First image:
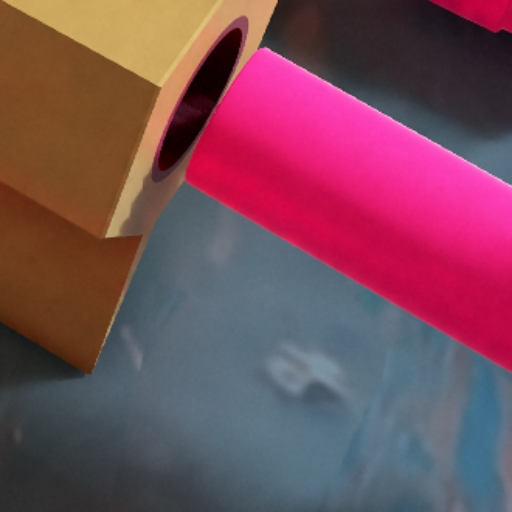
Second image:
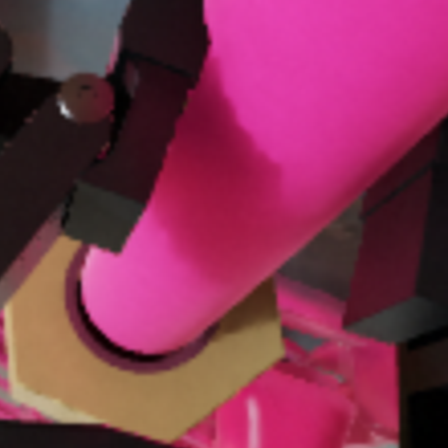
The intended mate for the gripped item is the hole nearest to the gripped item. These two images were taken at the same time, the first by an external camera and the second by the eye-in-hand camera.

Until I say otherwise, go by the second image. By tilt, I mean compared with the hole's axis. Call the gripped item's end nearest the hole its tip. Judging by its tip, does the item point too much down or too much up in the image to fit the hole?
down
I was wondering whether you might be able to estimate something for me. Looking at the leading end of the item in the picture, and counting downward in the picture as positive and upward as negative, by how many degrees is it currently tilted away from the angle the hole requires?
+4°
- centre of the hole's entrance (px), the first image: [200, 100]
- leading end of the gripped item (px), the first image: [223, 114]
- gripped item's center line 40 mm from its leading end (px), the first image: [435, 236]
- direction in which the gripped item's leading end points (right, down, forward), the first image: [-0.85, -0.51, 0.15]
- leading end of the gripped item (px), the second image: [149, 286]
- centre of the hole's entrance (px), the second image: [145, 293]
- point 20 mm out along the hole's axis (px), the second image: [163, 274]
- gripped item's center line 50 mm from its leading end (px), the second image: [214, 197]
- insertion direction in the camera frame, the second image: [-0.16, 0.43, 0.89]
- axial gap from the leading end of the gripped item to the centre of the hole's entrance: 4.5 mm
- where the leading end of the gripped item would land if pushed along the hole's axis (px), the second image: [146, 290]
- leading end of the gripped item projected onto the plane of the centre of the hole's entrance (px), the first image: [200, 101]
